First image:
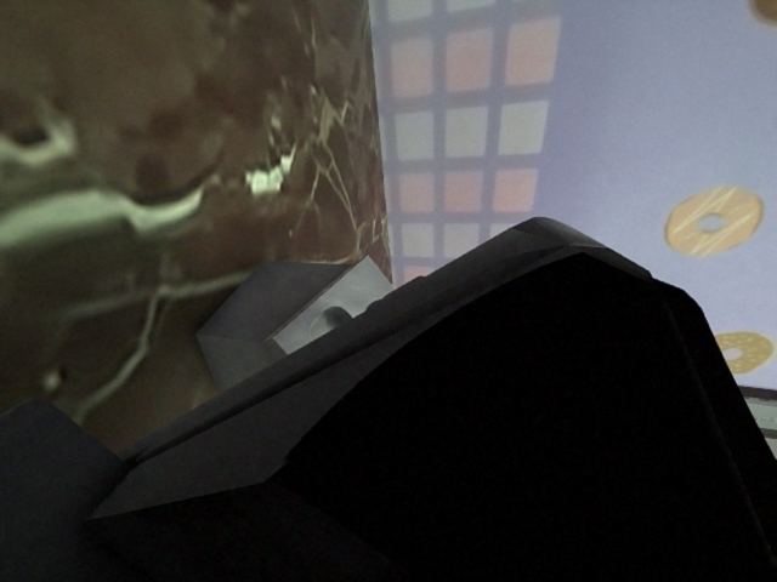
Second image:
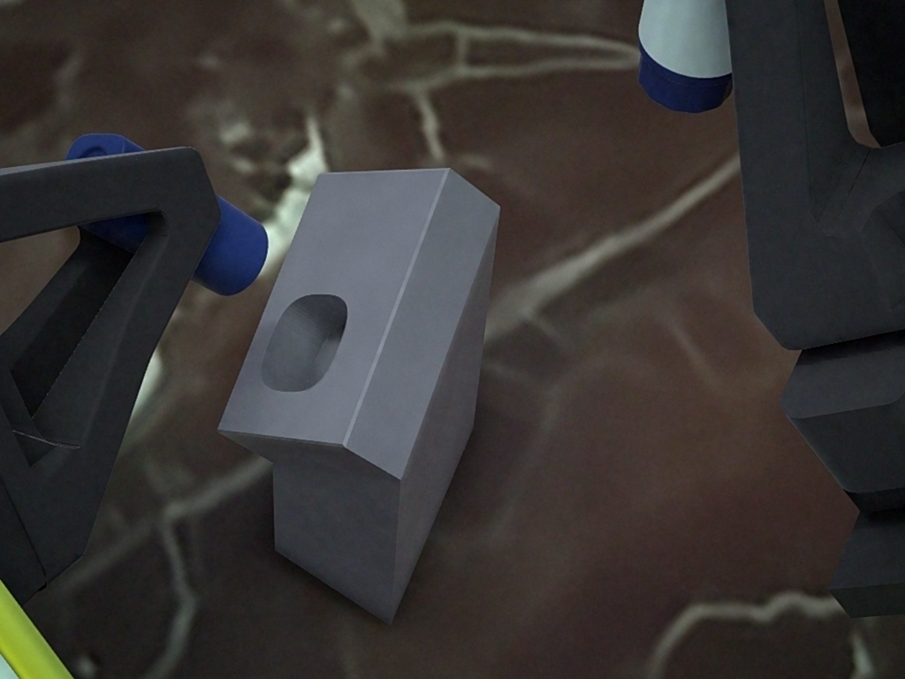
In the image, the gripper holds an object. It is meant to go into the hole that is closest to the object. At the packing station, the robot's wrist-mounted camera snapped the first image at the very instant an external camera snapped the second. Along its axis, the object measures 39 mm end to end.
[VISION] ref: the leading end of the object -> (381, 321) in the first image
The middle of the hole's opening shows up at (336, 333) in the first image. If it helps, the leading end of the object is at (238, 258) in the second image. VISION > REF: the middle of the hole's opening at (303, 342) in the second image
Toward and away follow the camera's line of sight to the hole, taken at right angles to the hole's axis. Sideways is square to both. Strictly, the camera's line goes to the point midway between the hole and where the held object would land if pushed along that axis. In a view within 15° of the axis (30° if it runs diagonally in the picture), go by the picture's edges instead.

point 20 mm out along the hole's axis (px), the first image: (358, 326)
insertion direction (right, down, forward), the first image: [-0.55, 0.24, 0.80]
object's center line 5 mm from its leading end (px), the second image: (220, 248)
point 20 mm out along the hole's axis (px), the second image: (233, 298)
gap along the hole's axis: 24.9 mm
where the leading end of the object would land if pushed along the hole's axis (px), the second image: (326, 315)
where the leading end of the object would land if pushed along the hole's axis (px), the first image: (351, 330)
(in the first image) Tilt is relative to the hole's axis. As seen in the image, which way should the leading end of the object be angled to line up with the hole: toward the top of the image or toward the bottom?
bottom
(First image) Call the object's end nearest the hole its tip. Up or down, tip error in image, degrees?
Up 7°
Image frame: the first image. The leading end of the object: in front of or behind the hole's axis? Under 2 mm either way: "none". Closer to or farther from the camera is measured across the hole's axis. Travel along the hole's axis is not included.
behind
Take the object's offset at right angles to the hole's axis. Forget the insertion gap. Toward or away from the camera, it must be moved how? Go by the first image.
Toward the camera
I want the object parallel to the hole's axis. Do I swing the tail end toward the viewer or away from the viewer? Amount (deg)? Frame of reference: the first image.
2° away
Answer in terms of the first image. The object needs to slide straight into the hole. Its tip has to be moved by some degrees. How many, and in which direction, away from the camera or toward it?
2 degrees, toward the camera.
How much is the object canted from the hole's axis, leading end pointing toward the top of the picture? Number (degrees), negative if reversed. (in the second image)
3
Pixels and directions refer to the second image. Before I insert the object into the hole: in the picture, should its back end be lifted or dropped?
Lifted
